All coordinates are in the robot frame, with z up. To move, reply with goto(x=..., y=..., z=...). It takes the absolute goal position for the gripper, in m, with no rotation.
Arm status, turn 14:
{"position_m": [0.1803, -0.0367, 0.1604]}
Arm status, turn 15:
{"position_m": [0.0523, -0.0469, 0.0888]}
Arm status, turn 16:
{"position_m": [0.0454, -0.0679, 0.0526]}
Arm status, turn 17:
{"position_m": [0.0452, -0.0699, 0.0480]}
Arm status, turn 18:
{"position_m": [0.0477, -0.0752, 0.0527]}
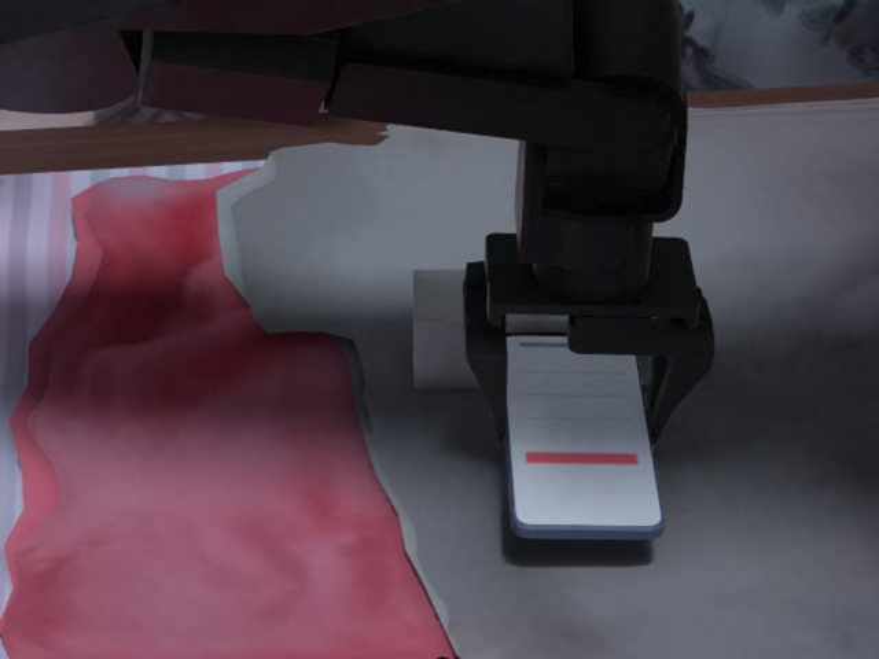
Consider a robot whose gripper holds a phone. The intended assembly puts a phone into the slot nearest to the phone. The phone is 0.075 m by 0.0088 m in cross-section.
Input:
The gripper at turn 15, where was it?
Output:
[0.0523, -0.0469, 0.0888]
